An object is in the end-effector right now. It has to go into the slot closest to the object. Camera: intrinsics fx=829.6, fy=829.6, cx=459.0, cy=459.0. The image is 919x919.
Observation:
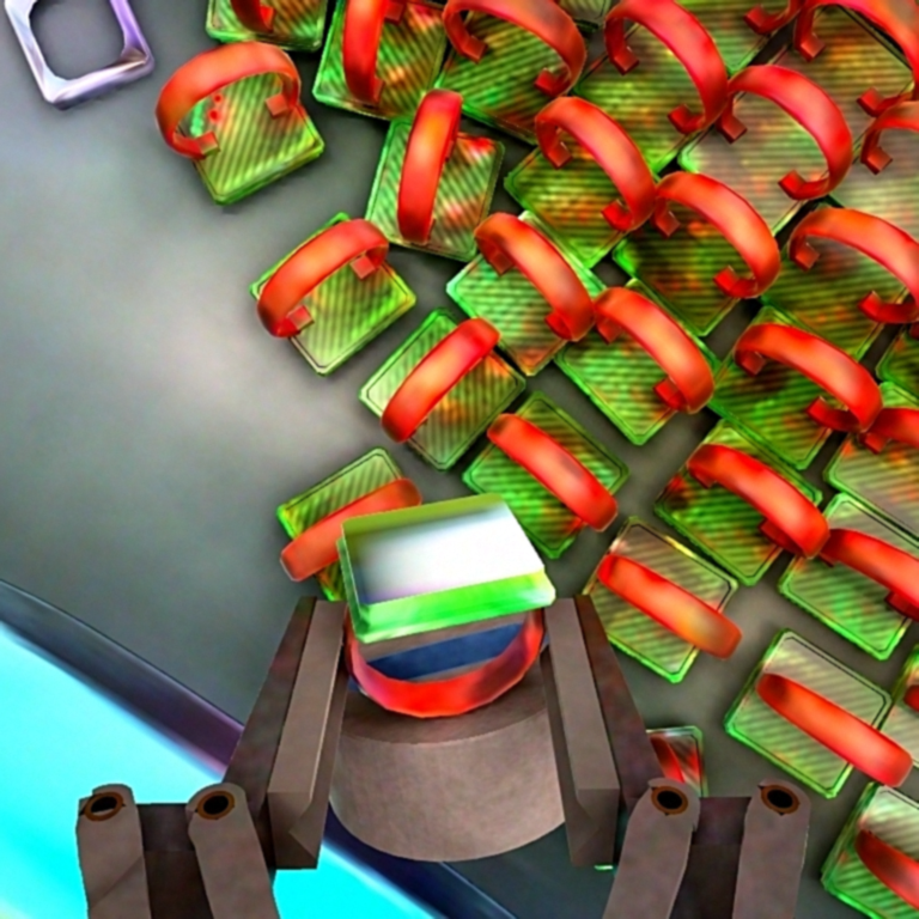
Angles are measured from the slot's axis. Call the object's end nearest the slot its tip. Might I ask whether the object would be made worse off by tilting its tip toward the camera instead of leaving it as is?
No
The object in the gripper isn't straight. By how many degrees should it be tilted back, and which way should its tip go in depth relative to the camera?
9°, tip toward the camera
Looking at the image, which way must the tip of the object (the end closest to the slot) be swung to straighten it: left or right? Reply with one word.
right
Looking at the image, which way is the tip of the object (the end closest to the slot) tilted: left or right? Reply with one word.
left
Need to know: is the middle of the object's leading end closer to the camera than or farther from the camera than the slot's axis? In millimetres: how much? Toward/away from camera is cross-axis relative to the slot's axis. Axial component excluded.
closer, 25.8 mm
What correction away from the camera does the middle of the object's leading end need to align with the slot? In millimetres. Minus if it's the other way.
25.8
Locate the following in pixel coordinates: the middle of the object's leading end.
(452,702)
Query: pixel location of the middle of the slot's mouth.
(448,654)
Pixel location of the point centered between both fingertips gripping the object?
(445,624)
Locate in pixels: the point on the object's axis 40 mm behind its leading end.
(439,571)
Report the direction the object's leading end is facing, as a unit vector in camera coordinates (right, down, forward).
[0.07, 0.90, 0.44]
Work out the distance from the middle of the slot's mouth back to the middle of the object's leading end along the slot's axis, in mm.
1.1 mm
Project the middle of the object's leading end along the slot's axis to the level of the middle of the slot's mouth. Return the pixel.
(453,705)
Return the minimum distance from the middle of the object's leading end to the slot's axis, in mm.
25.8 mm
